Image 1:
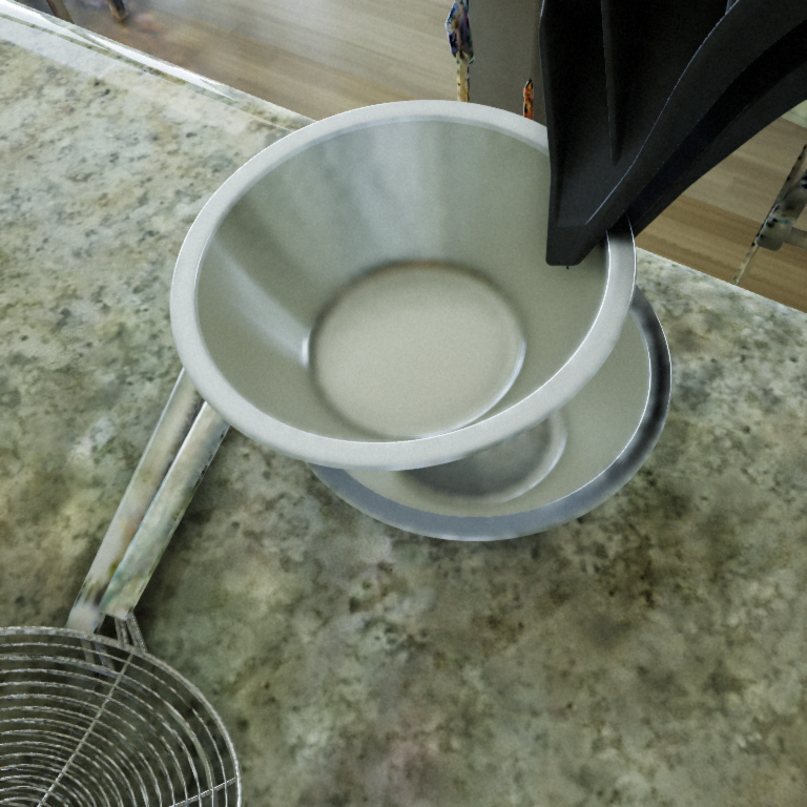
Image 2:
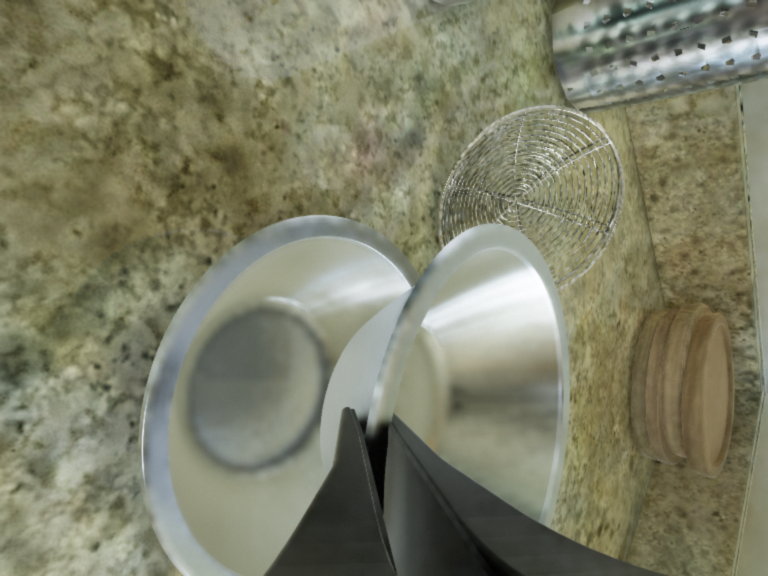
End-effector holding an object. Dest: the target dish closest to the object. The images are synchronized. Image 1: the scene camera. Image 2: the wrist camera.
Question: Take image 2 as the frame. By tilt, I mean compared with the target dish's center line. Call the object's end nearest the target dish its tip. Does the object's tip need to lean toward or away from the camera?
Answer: It needs to lean away from the camera.
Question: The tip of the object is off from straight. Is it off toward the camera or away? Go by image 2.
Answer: toward
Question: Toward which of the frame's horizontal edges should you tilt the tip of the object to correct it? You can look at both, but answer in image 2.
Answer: Toward the top edge
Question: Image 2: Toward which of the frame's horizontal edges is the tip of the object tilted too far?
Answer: Toward the bottom edge
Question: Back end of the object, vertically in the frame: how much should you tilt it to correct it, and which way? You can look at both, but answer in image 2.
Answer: 2°, down
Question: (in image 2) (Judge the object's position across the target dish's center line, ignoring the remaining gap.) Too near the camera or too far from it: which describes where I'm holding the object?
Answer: Too far from it.
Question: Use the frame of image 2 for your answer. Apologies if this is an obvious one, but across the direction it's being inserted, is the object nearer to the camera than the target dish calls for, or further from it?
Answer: further
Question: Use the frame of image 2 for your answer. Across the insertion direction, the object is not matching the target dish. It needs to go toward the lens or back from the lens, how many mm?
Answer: Toward the lens, 19.7 mm.
